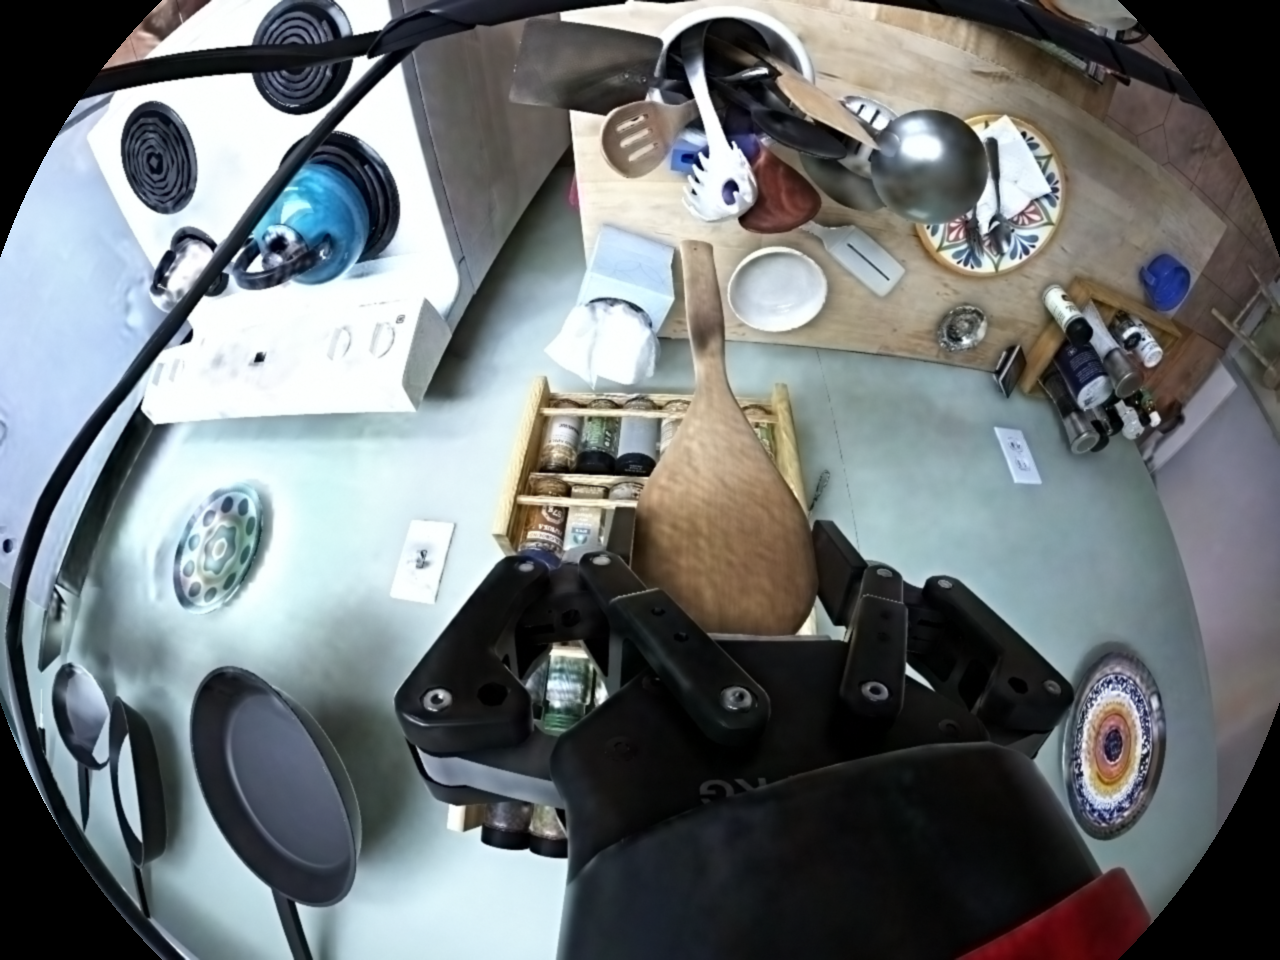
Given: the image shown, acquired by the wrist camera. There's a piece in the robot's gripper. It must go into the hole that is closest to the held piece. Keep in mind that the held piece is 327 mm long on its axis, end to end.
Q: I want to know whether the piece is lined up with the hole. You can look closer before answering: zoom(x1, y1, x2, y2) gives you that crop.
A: zoom(540, 130, 760, 350)
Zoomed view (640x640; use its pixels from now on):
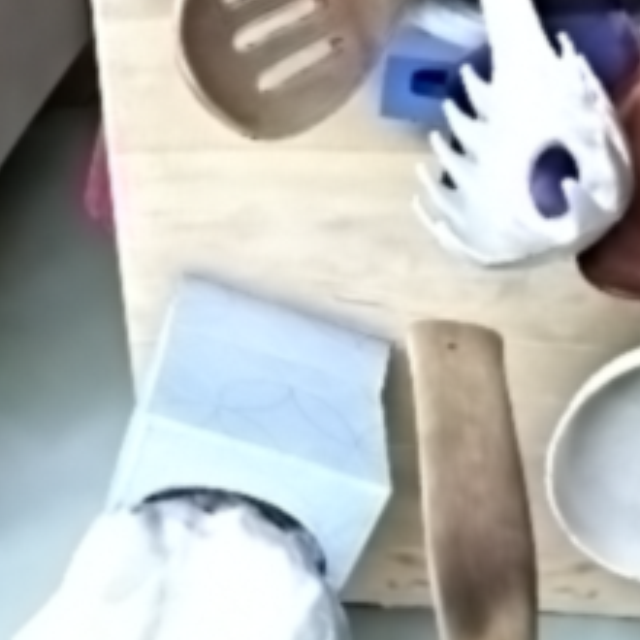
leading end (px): (453, 332)
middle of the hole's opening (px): (449, 85)
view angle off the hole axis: 18°
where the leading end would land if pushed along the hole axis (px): (440, 90)
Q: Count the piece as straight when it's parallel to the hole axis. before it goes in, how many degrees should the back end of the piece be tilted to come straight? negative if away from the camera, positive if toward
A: -8°
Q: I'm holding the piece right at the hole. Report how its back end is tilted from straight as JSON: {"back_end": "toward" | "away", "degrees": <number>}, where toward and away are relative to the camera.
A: {"back_end": "toward", "degrees": 8}
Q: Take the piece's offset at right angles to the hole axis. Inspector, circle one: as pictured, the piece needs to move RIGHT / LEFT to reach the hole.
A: Right
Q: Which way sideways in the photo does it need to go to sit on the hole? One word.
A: right
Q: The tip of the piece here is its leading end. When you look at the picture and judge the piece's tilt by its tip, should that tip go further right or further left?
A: The tip should go further right.
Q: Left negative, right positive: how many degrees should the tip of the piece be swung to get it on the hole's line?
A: 2°
